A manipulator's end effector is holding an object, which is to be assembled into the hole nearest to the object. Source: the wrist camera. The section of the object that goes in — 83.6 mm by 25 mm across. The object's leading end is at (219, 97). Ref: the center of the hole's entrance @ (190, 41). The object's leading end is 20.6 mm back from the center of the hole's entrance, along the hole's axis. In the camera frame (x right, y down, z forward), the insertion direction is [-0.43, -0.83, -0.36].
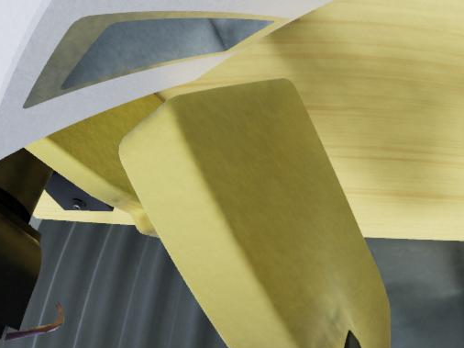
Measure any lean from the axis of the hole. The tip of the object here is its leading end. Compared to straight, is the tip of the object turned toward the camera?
No

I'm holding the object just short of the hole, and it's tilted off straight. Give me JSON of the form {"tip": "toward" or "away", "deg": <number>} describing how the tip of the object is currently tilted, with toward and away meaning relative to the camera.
{"tip": "away", "deg": 5}

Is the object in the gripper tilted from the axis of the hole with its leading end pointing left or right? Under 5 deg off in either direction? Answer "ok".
ok

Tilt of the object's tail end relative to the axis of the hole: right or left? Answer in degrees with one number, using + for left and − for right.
1

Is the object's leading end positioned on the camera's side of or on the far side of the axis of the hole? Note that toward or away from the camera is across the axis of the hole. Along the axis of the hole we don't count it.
far side

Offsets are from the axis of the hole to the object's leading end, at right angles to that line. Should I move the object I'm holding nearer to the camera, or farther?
I should move it nearer.
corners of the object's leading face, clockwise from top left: (116, 139), (168, 94), (288, 76), (245, 100)
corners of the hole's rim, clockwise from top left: (110, 22), (276, 21), (226, 51), (57, 92)
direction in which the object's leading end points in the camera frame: [-0.43, -0.86, -0.28]
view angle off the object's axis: 80 deg
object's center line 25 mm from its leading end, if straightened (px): (251, 159)
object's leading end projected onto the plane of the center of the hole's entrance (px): (193, 48)
